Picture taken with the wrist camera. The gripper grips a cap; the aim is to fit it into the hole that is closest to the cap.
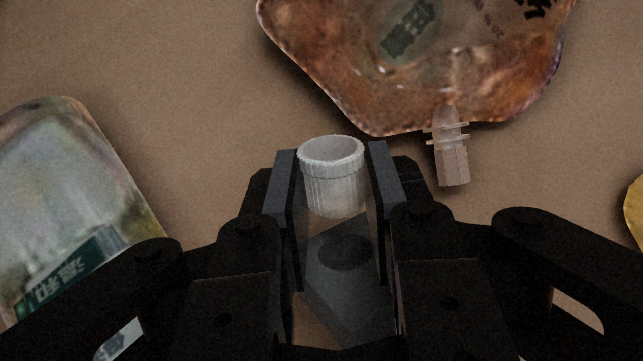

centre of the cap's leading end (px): (336, 204)
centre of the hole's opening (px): (345, 251)
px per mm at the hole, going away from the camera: 2.1
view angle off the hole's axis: 51°
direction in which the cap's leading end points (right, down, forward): [0.10, 0.87, 0.49]
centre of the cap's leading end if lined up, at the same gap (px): (335, 201)
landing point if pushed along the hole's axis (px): (345, 254)
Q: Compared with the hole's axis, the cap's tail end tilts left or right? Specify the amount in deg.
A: right, 4°
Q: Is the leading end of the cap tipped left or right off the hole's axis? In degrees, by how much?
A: left, 4°
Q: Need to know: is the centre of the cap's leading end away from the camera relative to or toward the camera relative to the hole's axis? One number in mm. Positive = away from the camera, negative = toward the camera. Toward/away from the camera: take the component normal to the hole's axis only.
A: -1.8
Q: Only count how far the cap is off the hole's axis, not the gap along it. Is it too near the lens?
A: Yes
